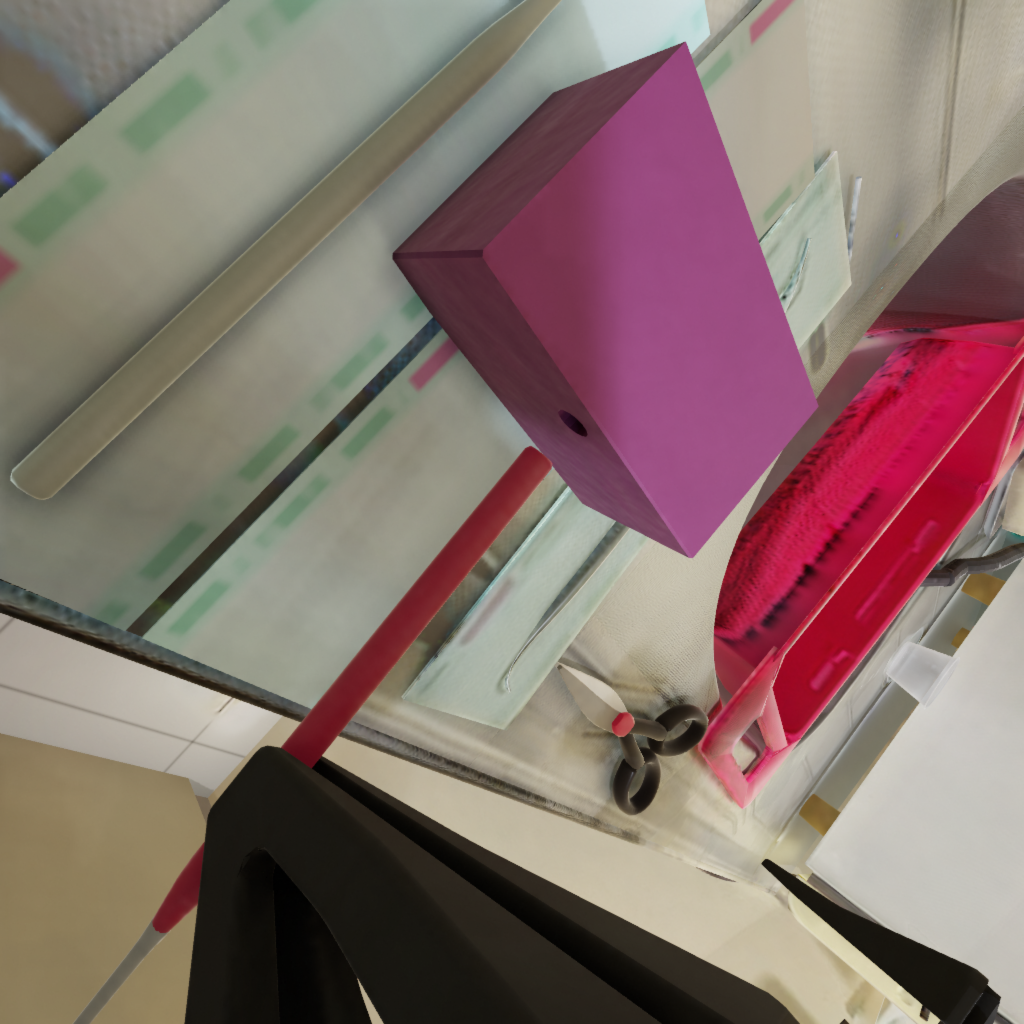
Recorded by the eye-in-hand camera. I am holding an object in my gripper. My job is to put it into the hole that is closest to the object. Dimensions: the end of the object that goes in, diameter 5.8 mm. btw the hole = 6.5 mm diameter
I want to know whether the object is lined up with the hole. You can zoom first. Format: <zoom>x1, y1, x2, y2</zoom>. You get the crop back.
<zoom>400, 350, 650, 600</zoom>
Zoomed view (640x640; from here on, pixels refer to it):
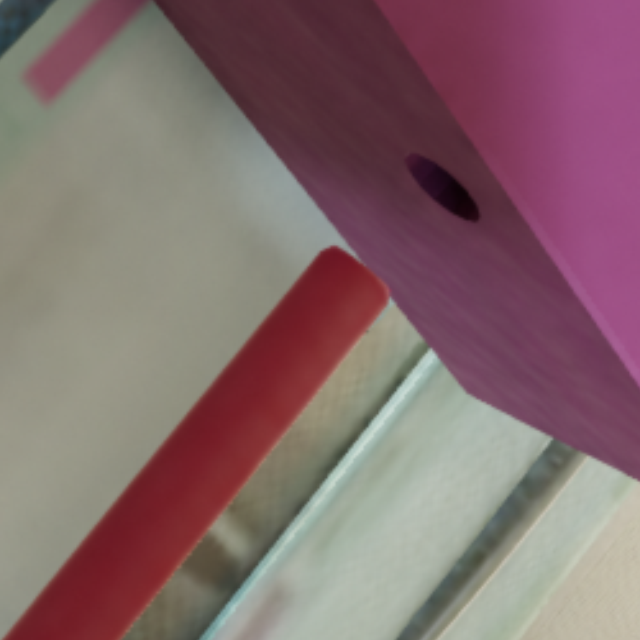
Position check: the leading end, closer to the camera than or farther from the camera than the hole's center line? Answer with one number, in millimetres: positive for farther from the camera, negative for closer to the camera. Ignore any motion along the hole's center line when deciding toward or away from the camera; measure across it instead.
-3.1
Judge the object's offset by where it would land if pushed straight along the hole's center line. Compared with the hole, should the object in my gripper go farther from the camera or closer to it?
It should go farther from the camera.
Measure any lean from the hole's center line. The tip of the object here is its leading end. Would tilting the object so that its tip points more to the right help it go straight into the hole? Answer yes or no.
yes
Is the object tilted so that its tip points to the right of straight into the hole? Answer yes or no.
no
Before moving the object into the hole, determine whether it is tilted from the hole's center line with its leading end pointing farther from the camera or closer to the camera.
closer
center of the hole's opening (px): (442,187)
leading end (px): (362,268)
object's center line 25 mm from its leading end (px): (112,579)
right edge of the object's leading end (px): (396,295)
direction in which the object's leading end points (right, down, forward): [0.63, -0.78, 0.00]
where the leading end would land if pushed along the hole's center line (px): (448,172)
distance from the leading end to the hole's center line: 3.1 mm
